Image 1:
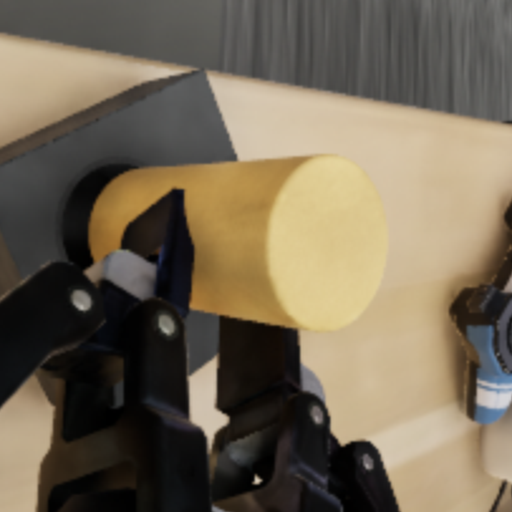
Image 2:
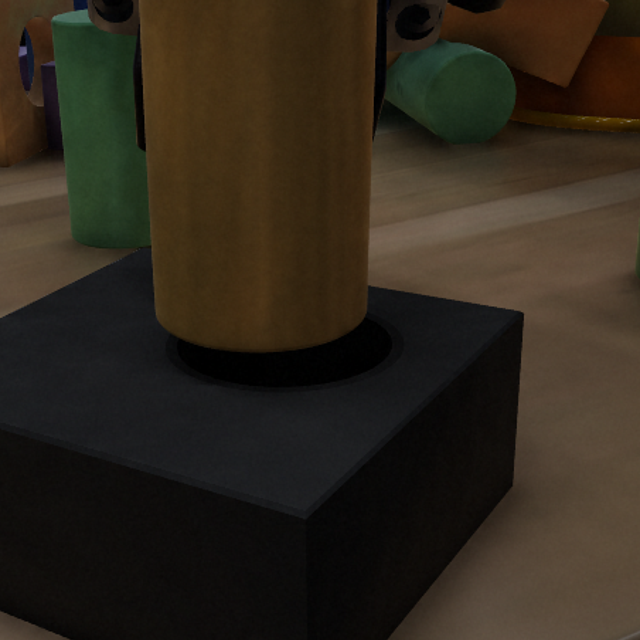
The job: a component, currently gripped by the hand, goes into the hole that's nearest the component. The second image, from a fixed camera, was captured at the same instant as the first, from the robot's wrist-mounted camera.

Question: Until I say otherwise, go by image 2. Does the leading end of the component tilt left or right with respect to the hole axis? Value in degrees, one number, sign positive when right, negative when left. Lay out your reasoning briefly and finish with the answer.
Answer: Leading end at (260, 312)
50 mm back along its center line: (255, 28)
If it were straight, that would be at (253, 28)
The difference has a component of 2.1 px right
At about 6.12 px/mm, that's 2.1 / 6.12 = 0.3 mm
Its tail end leans asin(0.3 / 50) = 0° that way
Answer: 0
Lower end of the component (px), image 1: (144, 232)
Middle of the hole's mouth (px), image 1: (120, 227)
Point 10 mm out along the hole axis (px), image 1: (138, 229)
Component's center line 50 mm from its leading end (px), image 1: (258, 241)
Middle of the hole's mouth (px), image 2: (283, 342)
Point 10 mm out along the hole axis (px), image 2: (282, 291)
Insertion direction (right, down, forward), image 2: [0.06, 0.92, 0.38]
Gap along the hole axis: 6.6 mm
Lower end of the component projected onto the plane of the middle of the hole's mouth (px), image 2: (261, 346)
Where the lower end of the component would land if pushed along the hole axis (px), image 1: (132, 230)
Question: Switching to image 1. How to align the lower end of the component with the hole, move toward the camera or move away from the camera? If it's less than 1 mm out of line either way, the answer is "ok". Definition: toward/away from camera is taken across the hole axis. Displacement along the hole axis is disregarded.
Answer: Toward
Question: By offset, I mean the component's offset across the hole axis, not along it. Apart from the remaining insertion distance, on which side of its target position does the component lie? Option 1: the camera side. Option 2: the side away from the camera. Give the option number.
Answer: 2
